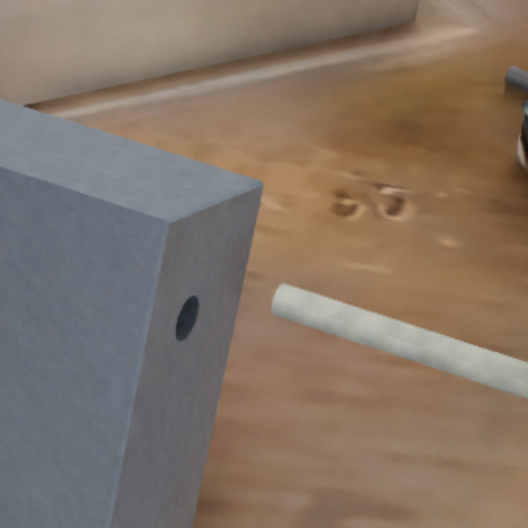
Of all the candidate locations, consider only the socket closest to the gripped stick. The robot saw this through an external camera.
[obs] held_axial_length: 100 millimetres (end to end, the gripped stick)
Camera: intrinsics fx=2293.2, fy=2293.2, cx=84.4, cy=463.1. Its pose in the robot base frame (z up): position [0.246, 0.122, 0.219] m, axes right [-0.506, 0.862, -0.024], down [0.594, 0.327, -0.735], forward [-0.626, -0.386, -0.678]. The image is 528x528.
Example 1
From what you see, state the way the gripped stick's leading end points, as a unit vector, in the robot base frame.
[0.00, -1.00, 0.00]

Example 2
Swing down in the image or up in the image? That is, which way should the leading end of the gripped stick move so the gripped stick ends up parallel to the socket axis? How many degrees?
0°

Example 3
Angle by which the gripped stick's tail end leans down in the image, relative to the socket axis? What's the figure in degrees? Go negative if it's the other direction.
0

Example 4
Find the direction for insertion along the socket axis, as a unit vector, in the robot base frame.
[0.00, -1.00, 0.00]

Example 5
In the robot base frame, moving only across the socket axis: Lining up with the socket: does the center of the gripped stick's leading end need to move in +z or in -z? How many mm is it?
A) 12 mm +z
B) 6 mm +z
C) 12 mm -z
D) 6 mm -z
D

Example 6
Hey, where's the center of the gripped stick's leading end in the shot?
(278, 298)

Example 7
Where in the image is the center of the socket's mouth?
(187, 318)

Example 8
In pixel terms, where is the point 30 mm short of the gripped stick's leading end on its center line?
(468, 361)

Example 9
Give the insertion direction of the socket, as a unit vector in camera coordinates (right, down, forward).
[-0.86, -0.33, 0.39]

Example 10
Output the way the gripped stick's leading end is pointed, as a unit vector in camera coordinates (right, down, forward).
[-0.86, -0.32, 0.39]

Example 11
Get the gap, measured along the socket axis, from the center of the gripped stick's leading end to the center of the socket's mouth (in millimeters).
13 mm

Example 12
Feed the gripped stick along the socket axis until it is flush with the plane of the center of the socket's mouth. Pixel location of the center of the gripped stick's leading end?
(201, 273)

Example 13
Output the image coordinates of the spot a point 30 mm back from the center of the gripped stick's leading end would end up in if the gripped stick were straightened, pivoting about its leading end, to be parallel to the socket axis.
(467, 362)
